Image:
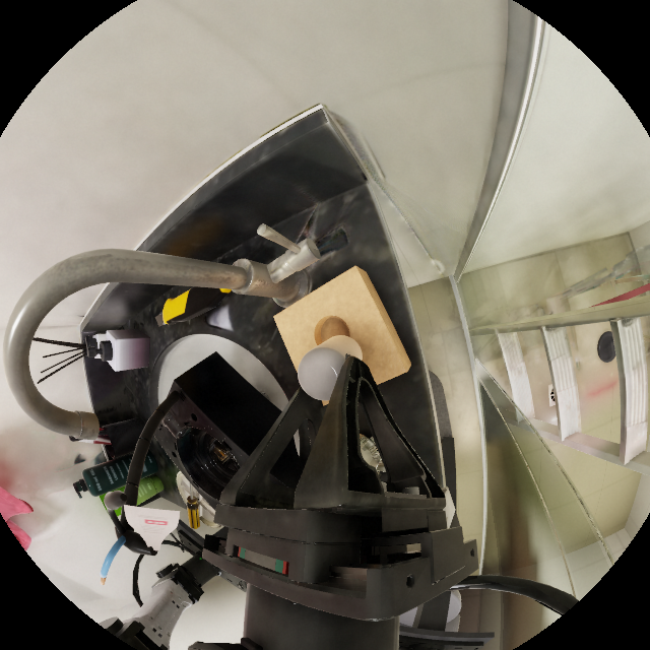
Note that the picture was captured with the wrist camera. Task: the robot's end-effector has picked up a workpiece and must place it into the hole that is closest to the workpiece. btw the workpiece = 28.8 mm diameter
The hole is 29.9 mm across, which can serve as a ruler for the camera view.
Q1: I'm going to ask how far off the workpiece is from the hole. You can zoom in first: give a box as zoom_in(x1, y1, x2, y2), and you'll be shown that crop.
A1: zoom_in(240, 250, 410, 420)
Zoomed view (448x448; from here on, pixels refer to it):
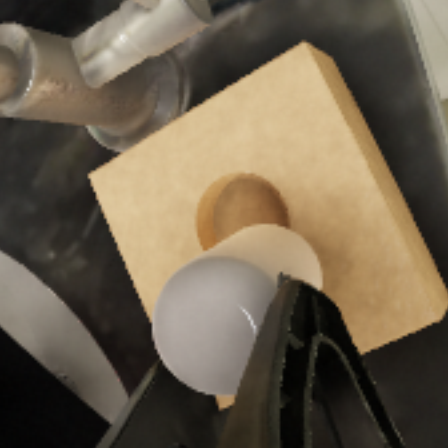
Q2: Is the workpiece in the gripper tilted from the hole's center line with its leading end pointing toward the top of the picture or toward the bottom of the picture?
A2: up
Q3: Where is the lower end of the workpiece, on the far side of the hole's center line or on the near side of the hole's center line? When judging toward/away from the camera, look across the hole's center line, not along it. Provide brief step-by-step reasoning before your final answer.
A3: Leading end at (268, 277), hole at (241, 223)
Gap along the axis ≈ 15.9 mm
Pushed straight in, it lands at (288, 269)
Its miss has a component of 34.4 px to the near side
Scale that way ≈ 3.21 px/mm
Offset = 34.4 / 3.21 = 10.7 mm
So: near side
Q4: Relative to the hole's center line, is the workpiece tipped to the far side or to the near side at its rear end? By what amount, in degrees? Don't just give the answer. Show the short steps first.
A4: Leading end at (268, 277)
50 mm back along its center line: (218, 330)
If it were straight, that would be at (177, 310)
The difference has a component of 33.2 px to the near side
At about 4.47 px/mm, that's 33.2 / 4.47 = 7.4 mm
Its rear end leans asin(7.4 / 50) = 9° that way, so its leading end points to the far side
So: 9 degrees to the near side
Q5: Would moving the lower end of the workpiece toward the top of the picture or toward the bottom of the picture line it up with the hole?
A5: up
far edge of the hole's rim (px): (197, 235)
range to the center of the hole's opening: 19.9 cm
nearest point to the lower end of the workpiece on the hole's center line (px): (218, 226)
